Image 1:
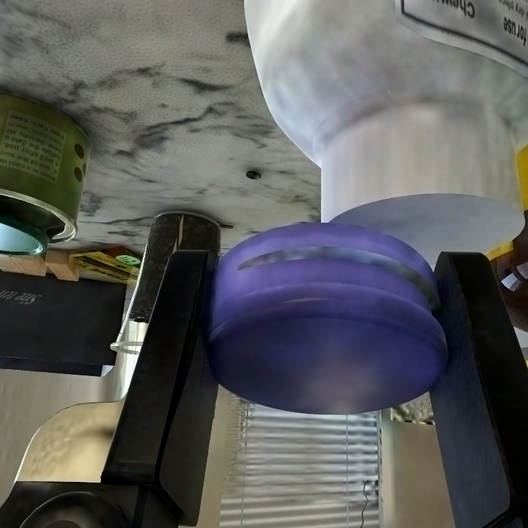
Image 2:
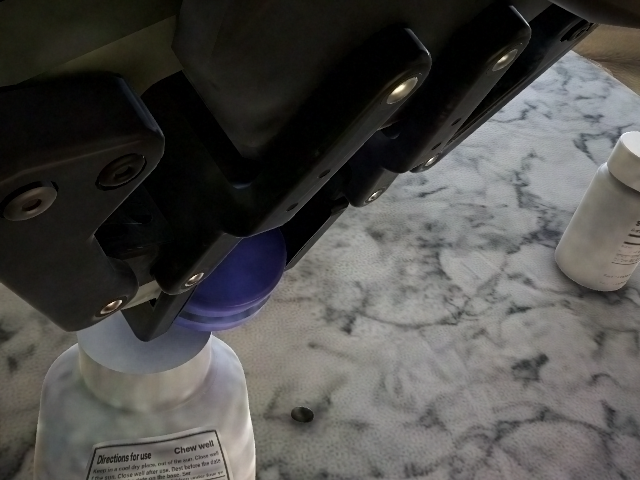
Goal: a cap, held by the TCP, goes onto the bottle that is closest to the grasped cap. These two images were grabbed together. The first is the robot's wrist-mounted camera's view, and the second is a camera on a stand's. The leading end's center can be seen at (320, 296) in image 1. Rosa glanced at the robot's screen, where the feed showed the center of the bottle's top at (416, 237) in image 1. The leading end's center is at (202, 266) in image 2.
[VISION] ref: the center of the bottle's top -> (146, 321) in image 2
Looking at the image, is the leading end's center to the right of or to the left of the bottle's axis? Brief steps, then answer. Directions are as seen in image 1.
Leading end at (320, 296), bottle at (416, 237)
Gap along the axis ≈ 11.6 mm
Pushed straight on, it lands at (321, 235)
Its miss has a component of 95.0 px to the left
Scale that way ≈ 5.54 px/mm
Offset = 95.0 / 5.54 = 17.1 mm
Answer: Left

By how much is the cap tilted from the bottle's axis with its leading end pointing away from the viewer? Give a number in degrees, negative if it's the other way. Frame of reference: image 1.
19

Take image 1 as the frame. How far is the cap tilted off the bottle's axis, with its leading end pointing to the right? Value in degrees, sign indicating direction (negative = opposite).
-3
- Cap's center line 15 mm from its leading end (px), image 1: (321, 374)
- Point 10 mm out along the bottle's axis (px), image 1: (419, 289)
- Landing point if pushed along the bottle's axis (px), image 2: (200, 296)

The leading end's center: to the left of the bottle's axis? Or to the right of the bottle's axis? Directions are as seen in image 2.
Right

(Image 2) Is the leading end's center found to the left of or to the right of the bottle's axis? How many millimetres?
Right, 14.4 mm
